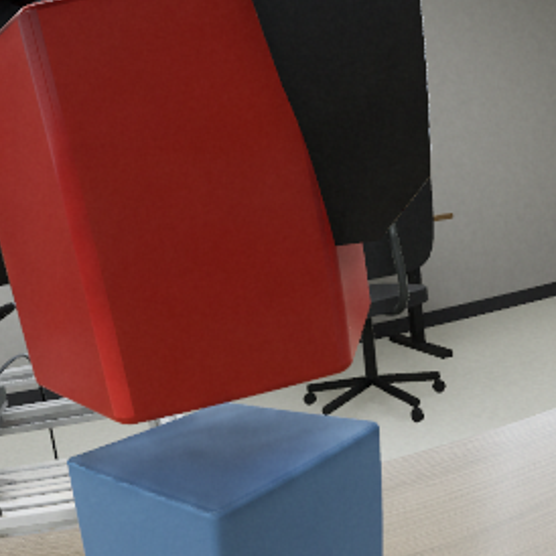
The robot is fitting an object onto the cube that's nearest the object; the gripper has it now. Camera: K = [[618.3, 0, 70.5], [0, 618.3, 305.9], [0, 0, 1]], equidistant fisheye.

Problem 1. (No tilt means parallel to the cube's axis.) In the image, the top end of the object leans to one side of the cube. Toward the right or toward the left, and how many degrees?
Toward the left, 2°

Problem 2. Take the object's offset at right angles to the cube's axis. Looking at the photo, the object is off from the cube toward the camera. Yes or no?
No

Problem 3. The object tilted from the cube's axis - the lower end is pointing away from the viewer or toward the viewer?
away

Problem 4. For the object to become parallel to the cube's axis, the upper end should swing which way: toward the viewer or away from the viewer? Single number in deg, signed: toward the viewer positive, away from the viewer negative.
-7

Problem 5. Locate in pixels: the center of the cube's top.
(219, 441)

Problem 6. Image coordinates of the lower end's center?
(207, 347)

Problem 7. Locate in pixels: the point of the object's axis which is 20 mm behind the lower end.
(174, 190)

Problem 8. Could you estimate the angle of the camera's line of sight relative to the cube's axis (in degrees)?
71

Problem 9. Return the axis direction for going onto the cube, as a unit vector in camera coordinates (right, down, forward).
[0.18, 0.98, 0.08]

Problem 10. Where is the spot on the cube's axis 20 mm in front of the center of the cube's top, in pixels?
(195, 286)

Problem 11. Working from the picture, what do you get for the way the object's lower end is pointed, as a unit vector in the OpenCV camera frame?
[0.24, 0.95, 0.19]

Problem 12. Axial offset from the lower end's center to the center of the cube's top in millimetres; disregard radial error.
11.9 mm

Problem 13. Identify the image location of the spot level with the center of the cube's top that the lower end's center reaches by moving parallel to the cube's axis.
(220, 436)

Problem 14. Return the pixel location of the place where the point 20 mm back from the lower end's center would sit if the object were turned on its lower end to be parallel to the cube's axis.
(180, 190)
